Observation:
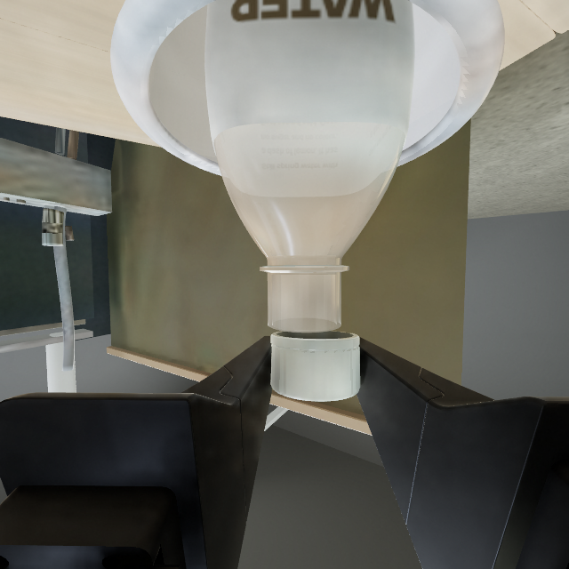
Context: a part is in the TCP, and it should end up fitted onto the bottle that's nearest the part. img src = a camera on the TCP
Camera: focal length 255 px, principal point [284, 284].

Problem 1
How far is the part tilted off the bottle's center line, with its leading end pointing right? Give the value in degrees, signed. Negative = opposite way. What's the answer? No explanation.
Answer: 0
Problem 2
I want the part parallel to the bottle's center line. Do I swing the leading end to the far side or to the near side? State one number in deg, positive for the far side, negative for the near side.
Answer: -8
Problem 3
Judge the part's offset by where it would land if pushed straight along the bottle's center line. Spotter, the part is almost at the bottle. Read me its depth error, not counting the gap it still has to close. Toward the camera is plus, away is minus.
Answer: -7.8 mm
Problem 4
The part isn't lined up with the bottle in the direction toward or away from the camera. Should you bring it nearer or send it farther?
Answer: Nearer
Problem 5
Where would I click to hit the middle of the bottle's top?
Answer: [304, 324]
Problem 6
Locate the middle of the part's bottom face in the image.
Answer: [314, 334]
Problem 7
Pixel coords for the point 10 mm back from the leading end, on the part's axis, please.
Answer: [314, 361]
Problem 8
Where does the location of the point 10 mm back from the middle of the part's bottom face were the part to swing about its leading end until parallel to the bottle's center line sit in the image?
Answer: [314, 360]
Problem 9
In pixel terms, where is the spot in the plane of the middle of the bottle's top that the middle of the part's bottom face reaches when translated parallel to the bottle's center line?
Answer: [314, 319]
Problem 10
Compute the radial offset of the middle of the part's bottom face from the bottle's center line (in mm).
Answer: 8.6
